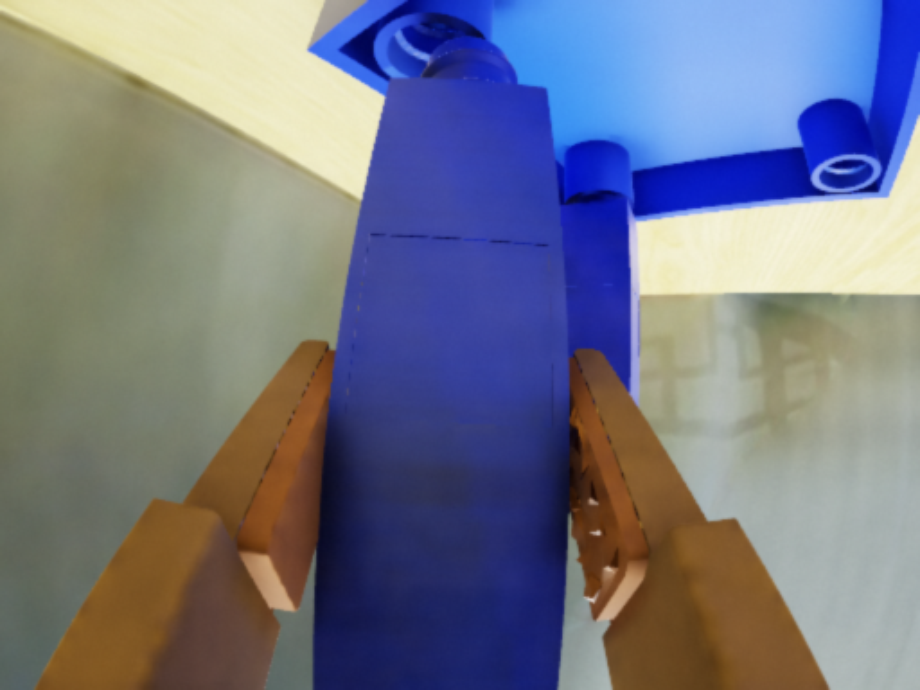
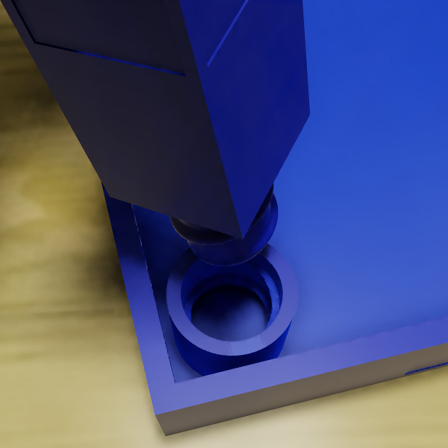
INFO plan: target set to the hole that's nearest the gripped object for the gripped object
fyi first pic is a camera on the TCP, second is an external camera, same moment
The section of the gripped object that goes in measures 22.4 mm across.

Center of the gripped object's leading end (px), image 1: [468, 68]
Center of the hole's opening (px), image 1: [432, 54]
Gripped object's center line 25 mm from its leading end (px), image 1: [464, 134]
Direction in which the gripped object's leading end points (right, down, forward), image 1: [0.05, -0.94, 0.33]
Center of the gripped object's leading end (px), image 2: [230, 230]
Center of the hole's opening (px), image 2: [231, 292]
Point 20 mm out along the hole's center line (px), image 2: [233, 255]
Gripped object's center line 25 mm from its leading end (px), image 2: [208, 157]
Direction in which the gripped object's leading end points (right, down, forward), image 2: [0.23, 0.37, 0.90]
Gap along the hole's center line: 9.7 mm
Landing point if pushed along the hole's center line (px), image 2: [229, 249]
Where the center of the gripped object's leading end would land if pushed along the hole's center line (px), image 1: [470, 42]
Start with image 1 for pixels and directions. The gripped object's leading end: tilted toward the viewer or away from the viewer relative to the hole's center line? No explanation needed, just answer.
Away
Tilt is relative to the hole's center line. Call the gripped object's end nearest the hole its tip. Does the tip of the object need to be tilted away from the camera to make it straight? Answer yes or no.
no
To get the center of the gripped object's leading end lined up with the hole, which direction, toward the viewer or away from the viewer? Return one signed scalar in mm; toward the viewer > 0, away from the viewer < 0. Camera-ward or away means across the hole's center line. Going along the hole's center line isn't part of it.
-6.2
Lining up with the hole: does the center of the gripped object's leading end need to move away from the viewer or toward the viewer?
Away
